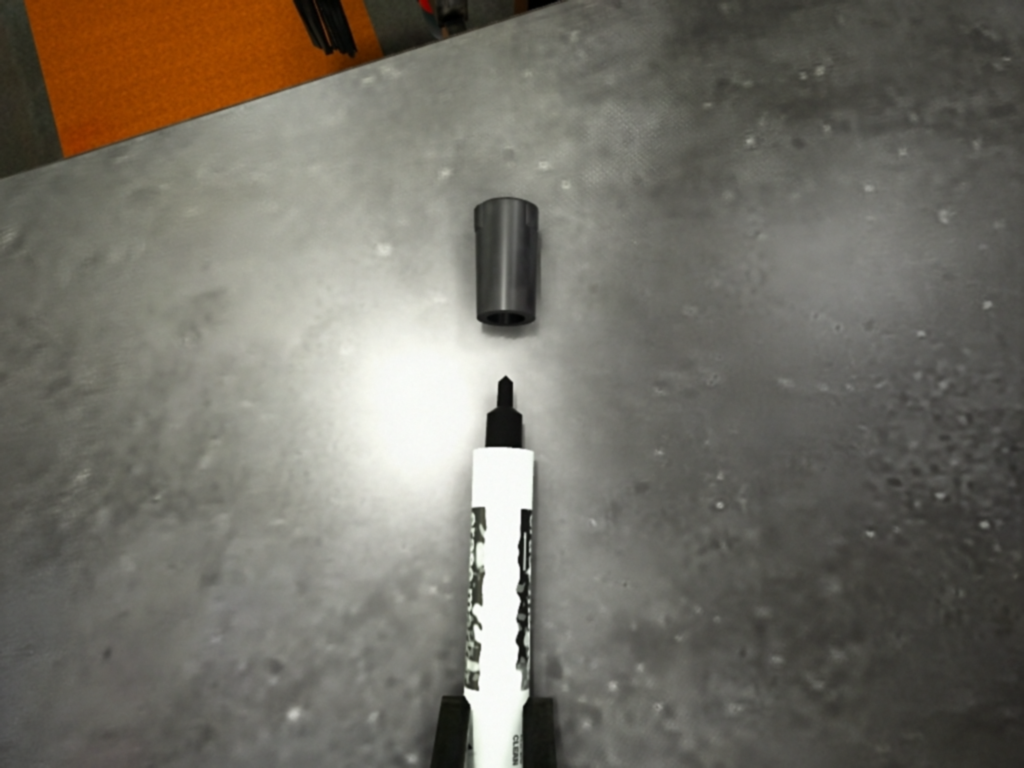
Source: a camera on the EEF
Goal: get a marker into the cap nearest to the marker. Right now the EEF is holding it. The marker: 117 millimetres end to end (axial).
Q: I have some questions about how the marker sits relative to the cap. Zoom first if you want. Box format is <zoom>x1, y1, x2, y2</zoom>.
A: <zoom>410, 300, 640, 530</zoom>
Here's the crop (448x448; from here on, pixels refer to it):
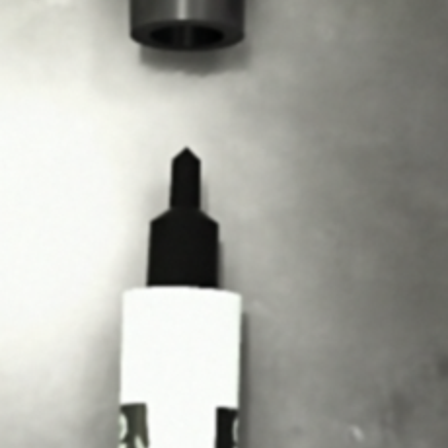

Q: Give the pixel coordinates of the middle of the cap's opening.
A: [187, 36]

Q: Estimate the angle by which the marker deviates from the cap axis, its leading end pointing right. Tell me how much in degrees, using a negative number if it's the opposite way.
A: 1

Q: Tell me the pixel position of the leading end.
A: [186, 146]

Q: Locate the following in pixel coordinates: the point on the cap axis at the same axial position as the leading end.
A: [186, 144]

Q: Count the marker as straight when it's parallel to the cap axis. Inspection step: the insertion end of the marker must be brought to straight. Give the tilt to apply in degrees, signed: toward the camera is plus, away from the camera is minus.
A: 3°

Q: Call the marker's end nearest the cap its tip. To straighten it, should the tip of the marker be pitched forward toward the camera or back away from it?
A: The tip should be pitched forward toward the camera.

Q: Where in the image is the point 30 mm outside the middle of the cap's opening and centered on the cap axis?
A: [185, 248]

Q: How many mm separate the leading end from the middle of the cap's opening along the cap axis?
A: 15.5 mm

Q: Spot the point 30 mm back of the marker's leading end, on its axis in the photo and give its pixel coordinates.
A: [180, 362]

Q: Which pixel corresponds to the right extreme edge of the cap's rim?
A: [225, 36]

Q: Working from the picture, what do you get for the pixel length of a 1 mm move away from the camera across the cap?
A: 2.0

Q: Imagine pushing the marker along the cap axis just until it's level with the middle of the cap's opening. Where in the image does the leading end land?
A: [187, 39]

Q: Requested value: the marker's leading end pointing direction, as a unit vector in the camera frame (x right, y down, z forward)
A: [0.03, -0.97, 0.24]
